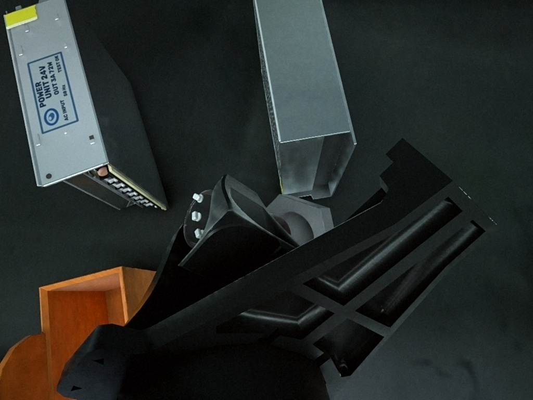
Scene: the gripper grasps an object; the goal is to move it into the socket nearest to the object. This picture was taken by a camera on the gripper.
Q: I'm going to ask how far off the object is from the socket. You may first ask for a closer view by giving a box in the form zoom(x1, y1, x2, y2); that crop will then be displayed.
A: zoom(160, 160, 360, 360)
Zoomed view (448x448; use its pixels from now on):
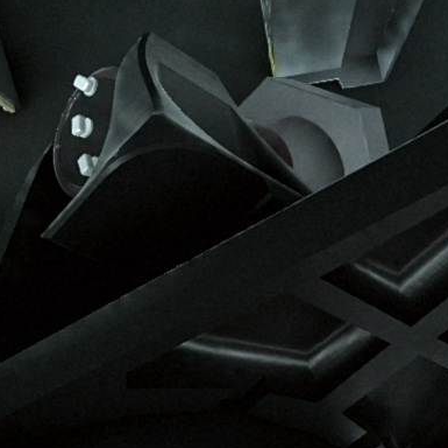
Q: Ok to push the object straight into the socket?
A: No. Swing the object's tail end 18° toward the bottom of the picture and 12° nearer to the camera, pivoting on its leading end. Move the object 3 mm nearer to the camera. Then push it straight in.
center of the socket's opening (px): (285, 178)
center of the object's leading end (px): (251, 182)
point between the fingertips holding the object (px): (126, 119)
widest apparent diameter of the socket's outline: 128 px
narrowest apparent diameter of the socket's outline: 113 px
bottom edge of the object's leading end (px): (249, 239)
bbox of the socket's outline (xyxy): [230, 114, 345, 241]
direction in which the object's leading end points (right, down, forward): [0.67, 0.30, 0.68]
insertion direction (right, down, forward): [0.49, 0.03, 0.87]
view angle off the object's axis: 44°
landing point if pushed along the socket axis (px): (274, 178)
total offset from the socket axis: 3 mm
